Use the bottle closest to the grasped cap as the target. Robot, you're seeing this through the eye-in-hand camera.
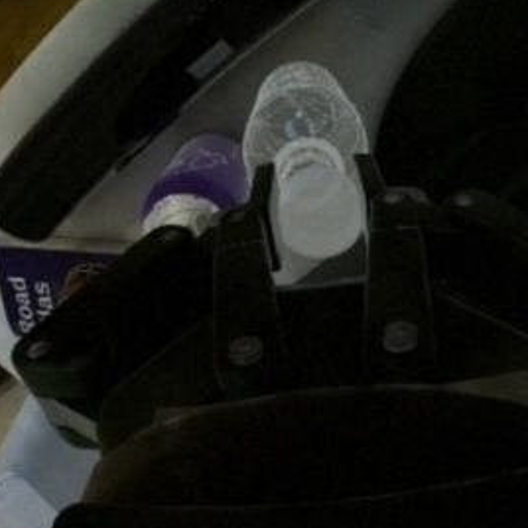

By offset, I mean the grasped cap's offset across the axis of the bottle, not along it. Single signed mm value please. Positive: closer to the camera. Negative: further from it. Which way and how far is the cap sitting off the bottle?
3

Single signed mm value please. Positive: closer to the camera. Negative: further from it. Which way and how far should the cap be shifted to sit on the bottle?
-3

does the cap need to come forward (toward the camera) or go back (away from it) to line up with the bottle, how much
back, 3 mm

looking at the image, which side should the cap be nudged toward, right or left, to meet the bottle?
left

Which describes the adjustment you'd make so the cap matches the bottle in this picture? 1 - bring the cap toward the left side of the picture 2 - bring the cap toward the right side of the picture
1

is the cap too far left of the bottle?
no
